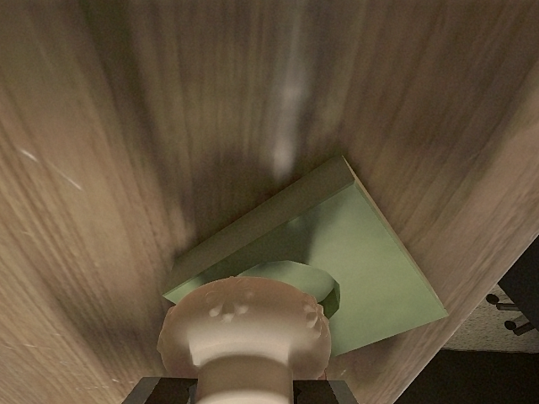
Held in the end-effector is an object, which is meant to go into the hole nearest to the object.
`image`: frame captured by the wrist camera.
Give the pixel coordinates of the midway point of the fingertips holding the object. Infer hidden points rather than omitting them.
(244, 402)
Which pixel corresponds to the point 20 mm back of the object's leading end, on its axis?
(245, 384)
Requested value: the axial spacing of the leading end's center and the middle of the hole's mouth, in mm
21.3 mm
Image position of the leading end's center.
(248, 317)
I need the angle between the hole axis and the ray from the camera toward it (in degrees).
55 degrees
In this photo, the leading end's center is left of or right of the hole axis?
Left
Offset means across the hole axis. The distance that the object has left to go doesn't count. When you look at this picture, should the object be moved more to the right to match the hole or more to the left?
right
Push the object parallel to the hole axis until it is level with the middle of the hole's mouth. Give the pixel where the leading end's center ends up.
(251, 269)
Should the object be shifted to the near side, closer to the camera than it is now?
No
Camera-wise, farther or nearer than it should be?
Nearer
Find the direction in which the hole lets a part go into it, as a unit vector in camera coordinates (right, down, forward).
[-0.01, -0.57, 0.82]
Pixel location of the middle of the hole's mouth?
(281, 302)
